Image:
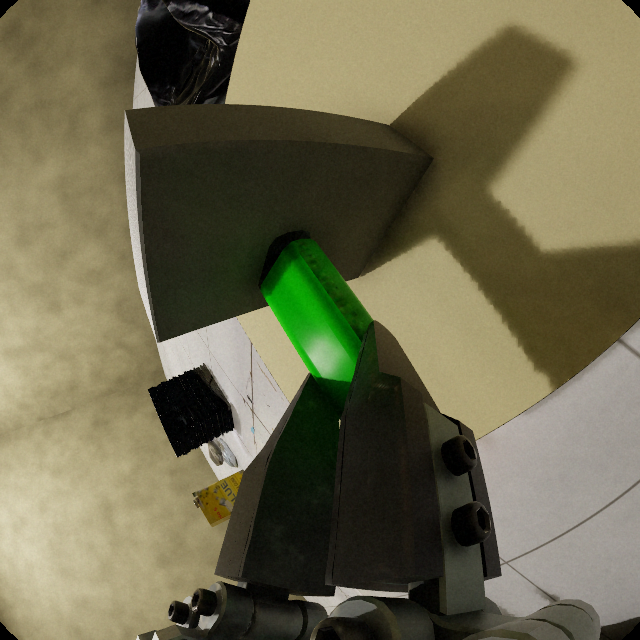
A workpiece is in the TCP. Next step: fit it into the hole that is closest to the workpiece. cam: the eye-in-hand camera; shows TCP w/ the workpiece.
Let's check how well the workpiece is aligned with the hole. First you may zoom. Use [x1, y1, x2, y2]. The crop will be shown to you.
[140, 180, 380, 420]
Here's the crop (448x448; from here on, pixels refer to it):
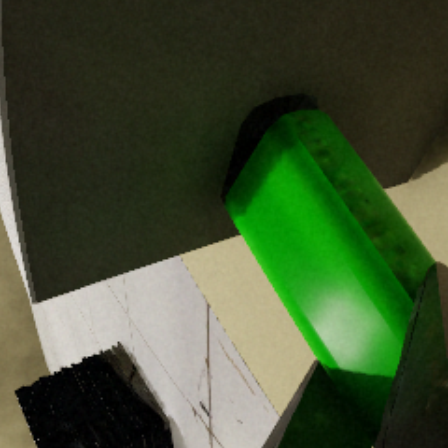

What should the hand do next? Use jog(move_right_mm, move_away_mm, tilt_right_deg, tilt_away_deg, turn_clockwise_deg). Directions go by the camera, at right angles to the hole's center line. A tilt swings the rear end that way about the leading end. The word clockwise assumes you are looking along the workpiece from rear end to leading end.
jog(0.0, 2.2, 1, -3, -13)

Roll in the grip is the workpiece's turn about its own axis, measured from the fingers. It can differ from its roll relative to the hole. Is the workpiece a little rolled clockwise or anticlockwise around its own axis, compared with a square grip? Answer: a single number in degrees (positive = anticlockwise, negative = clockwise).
11

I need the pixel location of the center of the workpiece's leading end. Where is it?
[274, 161]

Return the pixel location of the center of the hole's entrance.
[268, 153]

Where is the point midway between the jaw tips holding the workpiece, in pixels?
[391, 318]

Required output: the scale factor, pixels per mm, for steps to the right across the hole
6.0

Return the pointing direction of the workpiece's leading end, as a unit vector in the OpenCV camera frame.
[-0.54, -0.80, 0.28]

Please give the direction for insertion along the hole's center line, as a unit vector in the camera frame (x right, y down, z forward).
[-0.54, -0.78, 0.33]

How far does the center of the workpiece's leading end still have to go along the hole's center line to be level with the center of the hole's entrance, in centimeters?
0.3 cm

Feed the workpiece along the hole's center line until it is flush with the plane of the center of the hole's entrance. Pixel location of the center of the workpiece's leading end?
[264, 147]

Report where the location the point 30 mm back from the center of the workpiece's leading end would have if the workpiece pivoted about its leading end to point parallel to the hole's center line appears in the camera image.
[380, 313]

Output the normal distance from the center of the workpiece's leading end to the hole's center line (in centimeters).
0.2 cm
